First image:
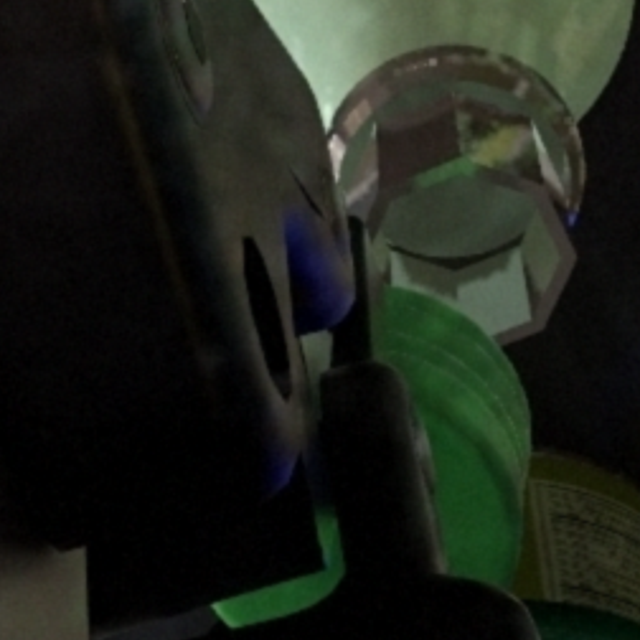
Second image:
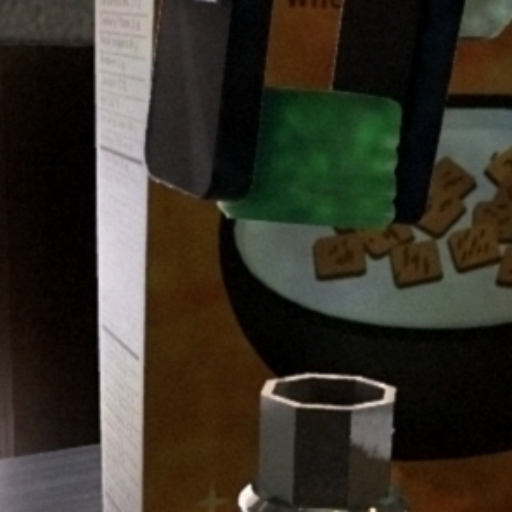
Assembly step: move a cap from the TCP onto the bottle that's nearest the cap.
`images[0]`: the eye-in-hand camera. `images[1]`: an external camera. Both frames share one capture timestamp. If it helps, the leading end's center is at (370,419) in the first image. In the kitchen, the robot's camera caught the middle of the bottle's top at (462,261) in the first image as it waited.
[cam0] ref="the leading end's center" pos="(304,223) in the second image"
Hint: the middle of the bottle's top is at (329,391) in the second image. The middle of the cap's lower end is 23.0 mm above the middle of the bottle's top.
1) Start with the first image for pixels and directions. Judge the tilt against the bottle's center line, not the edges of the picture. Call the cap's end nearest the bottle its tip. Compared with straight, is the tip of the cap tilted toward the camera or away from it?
The tip is tilted 5° away from the camera.
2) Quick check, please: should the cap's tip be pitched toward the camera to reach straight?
Yes
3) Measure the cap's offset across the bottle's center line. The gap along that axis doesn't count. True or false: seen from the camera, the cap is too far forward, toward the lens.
False
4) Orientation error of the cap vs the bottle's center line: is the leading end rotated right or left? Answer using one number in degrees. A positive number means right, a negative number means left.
+6
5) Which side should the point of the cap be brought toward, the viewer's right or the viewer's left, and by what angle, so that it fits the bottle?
The viewer's left, 6°
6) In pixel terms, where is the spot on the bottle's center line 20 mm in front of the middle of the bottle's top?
(475,377)
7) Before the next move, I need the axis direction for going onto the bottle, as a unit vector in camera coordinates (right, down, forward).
[-0.02, -0.41, 0.91]
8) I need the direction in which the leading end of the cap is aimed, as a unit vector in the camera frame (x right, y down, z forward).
[0.08, -0.34, 0.94]
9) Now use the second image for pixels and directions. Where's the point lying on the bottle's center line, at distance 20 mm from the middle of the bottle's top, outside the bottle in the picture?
(334,253)
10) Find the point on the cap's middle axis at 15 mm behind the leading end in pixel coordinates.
(312,117)
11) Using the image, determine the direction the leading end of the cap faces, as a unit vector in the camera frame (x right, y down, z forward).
[-0.08, 0.97, 0.21]
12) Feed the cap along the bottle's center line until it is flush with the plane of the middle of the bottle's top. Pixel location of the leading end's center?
(300,377)
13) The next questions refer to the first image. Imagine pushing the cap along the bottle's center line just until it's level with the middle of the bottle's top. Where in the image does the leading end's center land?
(366,281)
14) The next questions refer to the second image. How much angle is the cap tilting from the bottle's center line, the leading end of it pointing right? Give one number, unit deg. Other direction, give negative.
-2
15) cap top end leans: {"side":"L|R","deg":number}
{"side":"R","deg":2}
